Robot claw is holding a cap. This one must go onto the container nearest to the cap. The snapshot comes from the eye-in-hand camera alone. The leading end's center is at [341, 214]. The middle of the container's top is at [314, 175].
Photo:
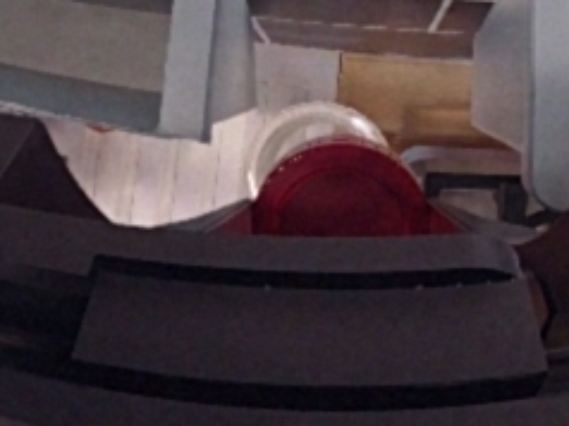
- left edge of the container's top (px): [246, 172]
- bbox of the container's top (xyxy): [247, 109, 383, 240]
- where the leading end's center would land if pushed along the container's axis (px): [341, 213]
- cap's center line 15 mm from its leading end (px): [340, 229]
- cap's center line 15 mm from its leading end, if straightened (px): [339, 219]

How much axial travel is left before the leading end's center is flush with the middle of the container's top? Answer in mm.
Unclear from nearly end-on: roughly 0 to 18 mm. A side view would settle it.

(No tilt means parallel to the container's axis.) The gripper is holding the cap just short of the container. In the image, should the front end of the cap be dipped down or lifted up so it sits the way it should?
down

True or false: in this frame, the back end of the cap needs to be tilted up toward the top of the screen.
True

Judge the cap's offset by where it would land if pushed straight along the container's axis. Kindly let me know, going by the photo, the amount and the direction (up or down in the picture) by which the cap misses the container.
Down, 10.8 mm
